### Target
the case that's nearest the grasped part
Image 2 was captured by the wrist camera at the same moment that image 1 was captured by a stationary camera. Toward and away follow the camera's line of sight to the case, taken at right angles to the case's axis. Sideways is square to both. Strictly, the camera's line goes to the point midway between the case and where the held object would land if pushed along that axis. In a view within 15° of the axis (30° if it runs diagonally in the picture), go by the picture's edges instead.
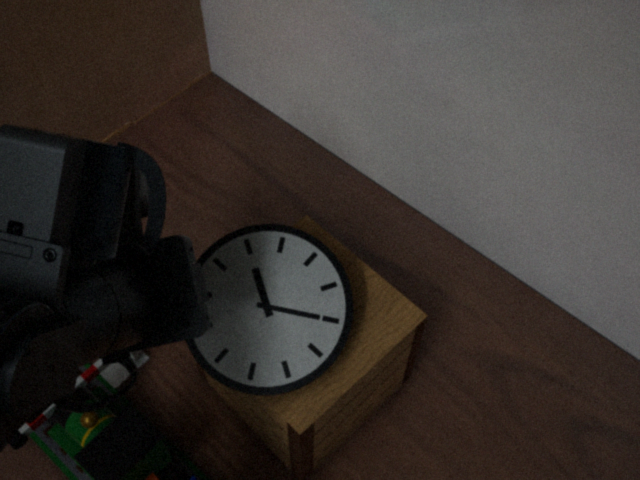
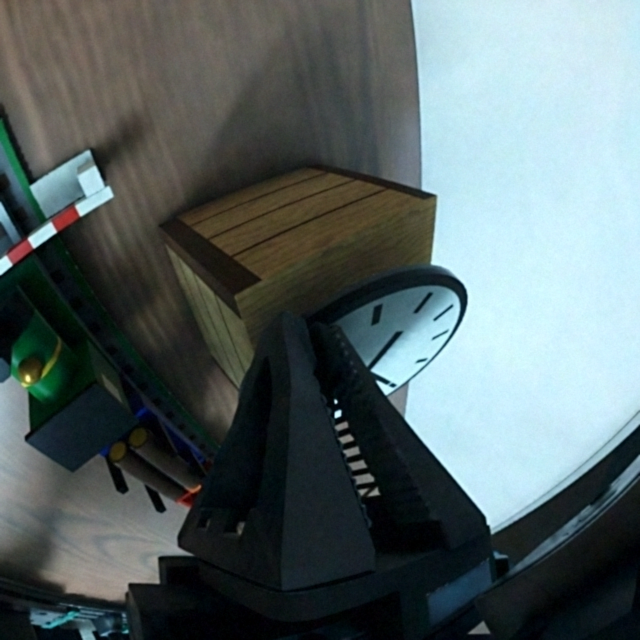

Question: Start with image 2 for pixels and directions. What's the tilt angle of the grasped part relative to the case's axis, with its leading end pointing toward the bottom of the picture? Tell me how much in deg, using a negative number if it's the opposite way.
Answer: -20
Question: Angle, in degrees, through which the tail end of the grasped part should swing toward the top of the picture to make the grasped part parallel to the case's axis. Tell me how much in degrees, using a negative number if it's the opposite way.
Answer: 20
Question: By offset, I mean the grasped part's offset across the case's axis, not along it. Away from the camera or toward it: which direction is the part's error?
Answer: Toward the camera.
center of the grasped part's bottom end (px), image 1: (267, 308)
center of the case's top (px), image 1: (303, 313)
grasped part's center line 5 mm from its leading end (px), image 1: (267, 307)
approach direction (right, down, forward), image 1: [-0.01, 0.58, 0.81]
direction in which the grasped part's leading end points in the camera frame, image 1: [0.01, 0.27, 0.96]
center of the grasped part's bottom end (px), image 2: (359, 361)
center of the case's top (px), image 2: (363, 333)
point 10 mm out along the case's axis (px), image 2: (374, 341)
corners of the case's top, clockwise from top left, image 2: (233, 295), (438, 194), (419, 350), (291, 454)
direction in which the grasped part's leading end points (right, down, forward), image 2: [-0.44, -0.73, 0.53]
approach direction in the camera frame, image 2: [-0.64, -0.46, 0.61]
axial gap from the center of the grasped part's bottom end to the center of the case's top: 23.2 mm
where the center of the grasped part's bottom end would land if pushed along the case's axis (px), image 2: (330, 339)
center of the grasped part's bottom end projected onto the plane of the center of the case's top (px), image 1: (269, 322)
